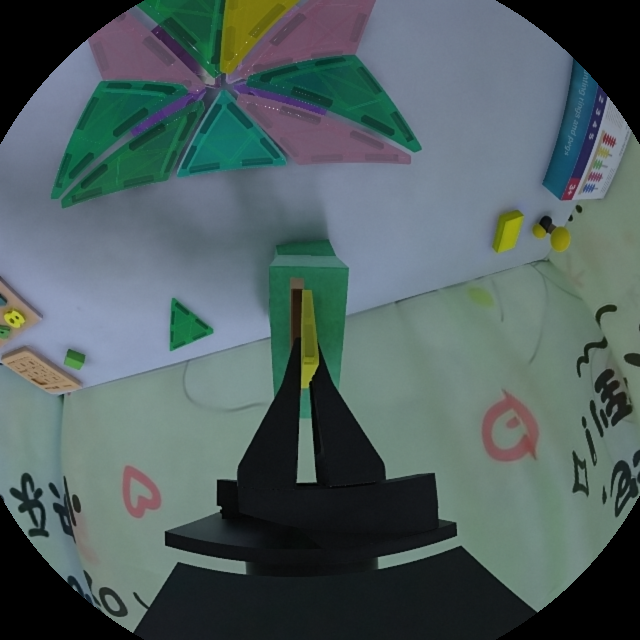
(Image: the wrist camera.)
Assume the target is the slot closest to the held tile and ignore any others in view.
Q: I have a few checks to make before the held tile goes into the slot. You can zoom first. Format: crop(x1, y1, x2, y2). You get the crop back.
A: crop(180, 180, 460, 460)
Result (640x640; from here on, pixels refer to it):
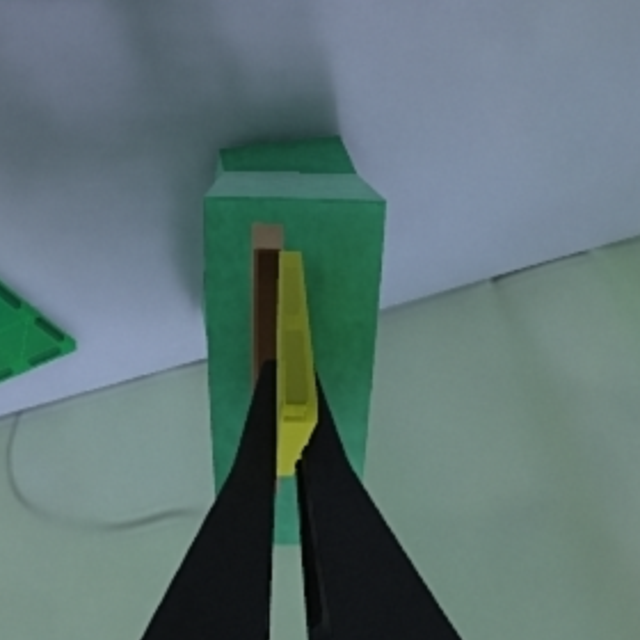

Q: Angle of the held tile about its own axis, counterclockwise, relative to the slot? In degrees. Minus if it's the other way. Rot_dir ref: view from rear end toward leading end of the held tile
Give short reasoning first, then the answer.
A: Across its leading end, its midline runs from x=276, y=371 to x=296, y=372
Matched to the slot, that would run from x=276, y=371 to x=296, y=372
So it's rolled about 0°
So: 0

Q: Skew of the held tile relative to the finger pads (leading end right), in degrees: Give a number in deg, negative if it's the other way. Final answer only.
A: 1

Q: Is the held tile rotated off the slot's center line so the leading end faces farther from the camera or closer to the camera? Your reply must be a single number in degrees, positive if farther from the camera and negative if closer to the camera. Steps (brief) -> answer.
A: If it were straight, the held tile would be seen about 27° from end-on
It's seen about 30° from end-on
Its rear end leans 30 - 27 = 3° farther from the camera, so its leading end points closer to the camera
So: -3

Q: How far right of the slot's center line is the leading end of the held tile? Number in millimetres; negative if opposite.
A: 5.7

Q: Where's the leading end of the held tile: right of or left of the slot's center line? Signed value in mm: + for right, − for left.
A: 5.7

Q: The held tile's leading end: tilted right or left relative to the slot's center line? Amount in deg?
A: 0°

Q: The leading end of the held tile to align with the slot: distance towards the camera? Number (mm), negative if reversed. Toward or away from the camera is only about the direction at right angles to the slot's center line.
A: -2.0

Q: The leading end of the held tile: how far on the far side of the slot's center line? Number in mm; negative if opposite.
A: -2.0

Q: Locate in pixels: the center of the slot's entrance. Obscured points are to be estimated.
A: x=266, y=373

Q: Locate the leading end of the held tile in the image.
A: x=286, y=372

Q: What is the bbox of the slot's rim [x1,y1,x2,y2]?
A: [253, 248, 281, 476]

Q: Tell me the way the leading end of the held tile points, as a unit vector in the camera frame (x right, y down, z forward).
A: [-0.06, -0.42, 0.90]

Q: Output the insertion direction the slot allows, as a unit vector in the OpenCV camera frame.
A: [-0.07, -0.36, 0.93]

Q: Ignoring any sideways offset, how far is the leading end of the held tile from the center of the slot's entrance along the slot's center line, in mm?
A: 3.1 mm

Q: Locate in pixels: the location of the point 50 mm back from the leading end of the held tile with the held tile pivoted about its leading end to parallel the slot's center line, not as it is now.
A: x=291, y=481

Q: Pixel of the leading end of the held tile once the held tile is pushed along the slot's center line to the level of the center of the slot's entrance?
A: x=286, y=367
